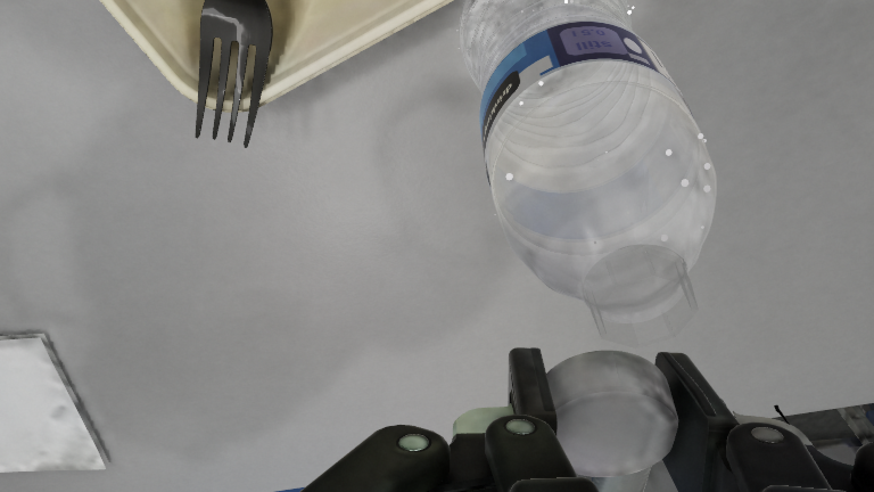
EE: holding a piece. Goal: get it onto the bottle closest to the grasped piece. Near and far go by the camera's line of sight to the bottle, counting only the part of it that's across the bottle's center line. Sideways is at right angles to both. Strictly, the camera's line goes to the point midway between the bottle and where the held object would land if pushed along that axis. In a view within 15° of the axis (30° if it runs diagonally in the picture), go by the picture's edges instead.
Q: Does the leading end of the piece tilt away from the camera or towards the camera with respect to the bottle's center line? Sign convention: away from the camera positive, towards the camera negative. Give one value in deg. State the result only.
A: 2

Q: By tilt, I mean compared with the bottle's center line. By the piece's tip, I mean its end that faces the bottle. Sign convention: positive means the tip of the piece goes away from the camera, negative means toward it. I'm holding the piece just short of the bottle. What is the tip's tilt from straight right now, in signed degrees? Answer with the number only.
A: 2

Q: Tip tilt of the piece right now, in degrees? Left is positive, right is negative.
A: -3°

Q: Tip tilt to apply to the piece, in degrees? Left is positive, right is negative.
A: +3°
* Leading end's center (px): (600, 394)

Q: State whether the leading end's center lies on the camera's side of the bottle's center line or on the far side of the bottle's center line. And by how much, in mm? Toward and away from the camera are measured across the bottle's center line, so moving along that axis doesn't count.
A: 9.2 mm to the far side

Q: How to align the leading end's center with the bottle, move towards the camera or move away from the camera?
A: Towards
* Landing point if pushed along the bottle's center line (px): (590, 353)
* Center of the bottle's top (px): (645, 311)
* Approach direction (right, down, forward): [-0.02, -0.62, 0.79]
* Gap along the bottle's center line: 12.3 mm

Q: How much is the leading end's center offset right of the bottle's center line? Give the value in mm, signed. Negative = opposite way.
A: -14.7

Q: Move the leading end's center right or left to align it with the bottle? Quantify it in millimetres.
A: 14.7 mm right
